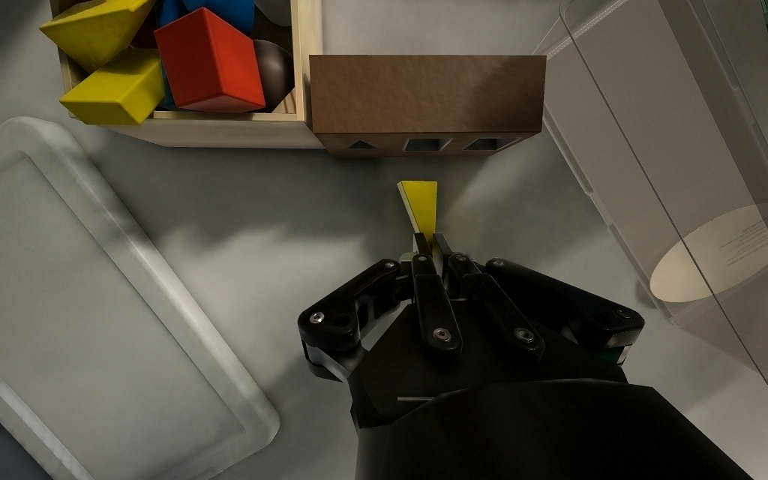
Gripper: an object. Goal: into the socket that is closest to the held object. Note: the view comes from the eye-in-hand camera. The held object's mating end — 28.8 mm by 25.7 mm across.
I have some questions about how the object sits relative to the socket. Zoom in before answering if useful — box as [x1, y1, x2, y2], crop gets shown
[330, 130, 480, 280]
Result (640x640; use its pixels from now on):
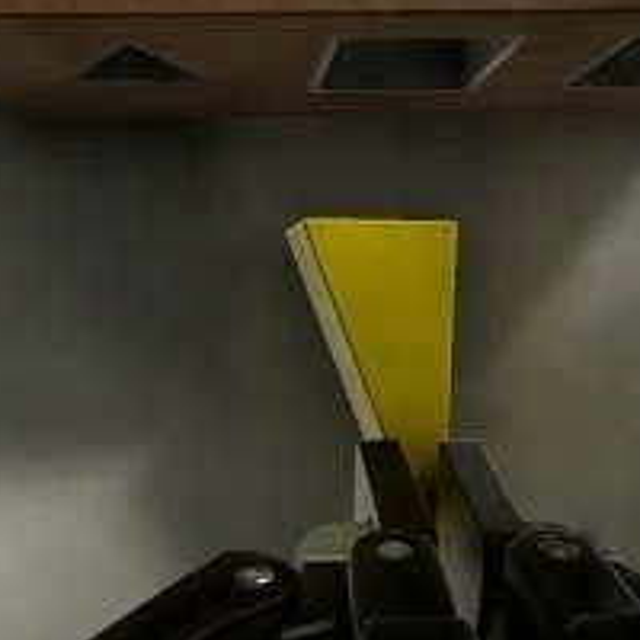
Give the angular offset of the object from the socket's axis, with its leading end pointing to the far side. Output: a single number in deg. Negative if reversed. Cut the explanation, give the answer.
-2.5
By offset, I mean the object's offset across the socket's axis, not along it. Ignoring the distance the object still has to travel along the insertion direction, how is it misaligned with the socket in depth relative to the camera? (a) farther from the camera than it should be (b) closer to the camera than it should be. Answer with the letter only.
a
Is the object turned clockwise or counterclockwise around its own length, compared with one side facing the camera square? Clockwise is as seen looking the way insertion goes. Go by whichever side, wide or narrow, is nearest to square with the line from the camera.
Clockwise
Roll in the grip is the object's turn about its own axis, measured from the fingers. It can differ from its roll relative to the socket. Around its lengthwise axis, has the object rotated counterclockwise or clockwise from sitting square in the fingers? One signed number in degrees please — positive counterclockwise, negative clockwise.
-3.4
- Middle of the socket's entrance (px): (407, 66)
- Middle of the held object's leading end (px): (365, 225)
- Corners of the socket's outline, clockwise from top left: (340, 40), (515, 38), (463, 88), (316, 90)
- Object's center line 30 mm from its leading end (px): (359, 396)
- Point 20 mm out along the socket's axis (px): (406, 190)
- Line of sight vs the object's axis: 86.1°
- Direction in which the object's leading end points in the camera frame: [0.01, -0.98, -0.18]
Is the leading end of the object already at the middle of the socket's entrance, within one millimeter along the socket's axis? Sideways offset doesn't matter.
No
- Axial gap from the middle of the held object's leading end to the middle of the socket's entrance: 24.9 mm
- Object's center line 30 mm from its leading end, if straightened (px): (365, 396)
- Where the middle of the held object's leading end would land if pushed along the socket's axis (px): (365, 77)
